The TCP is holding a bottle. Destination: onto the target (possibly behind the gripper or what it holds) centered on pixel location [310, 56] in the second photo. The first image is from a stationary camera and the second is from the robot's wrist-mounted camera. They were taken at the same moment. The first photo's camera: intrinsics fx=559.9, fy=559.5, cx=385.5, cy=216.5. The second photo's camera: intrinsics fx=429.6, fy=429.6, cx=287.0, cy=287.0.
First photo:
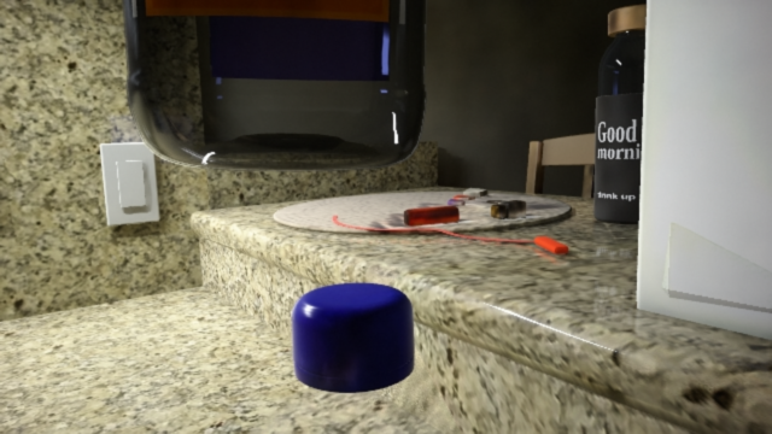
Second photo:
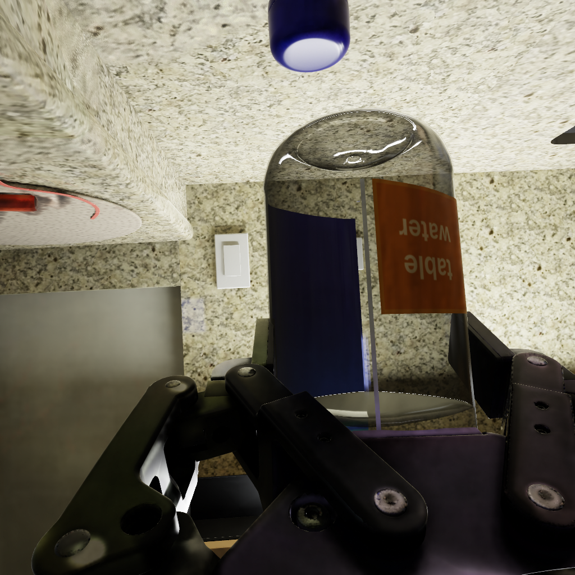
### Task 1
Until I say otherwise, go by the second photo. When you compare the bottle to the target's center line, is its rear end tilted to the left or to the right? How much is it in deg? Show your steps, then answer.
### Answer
Leading end at [353, 143]
50 mm back along its center line: [361, 272]
If it were straight, that would be at [361, 273]
The difference has a component of 0.4 px to the left
At about 2.73 px/mm, that's 0.4 / 2.73 = 0.1 mm
Its rear end leans asin(0.1 / 50) = 0° that way
So: 0°

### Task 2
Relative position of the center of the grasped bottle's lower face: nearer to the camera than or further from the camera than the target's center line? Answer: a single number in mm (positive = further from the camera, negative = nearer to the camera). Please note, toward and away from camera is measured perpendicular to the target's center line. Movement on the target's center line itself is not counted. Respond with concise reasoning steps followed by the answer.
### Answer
The second photo: leading end at [353, 143], target at [310, 56]
The first photo: leading end at [290, 161], target at [351, 293]
Let g be the gap along the axis, d the offset away from the second photo's camera, and s the offset to the right in the second photo
s ≈ 14.1 mm
In the second photo it looks 30.7 mm out along the axis: 0.86 g + 0.51 d - 0.02 s = 30.7
In the first photo it looks -13.1 mm across the axis (right is positive): -0.66 d - 0.75 s = -13.1
Solving: g = 33.8 mm, d = 3.8 mm
So: 3.8

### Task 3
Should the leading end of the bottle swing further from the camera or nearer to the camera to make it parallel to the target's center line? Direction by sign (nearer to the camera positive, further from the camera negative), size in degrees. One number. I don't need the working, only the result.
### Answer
4

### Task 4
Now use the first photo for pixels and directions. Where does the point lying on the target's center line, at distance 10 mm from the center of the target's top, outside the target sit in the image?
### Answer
[350, 254]

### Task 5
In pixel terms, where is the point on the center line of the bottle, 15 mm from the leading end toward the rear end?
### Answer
[289, 95]

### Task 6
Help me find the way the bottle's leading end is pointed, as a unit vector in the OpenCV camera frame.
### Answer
[-0.02, 0.98, 0.18]

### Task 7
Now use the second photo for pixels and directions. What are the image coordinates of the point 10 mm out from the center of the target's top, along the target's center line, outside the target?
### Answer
[312, 81]

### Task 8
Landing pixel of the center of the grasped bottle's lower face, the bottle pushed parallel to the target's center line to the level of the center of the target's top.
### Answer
[347, 57]

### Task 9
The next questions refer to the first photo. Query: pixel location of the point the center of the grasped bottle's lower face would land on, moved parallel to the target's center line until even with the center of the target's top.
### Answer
[297, 302]
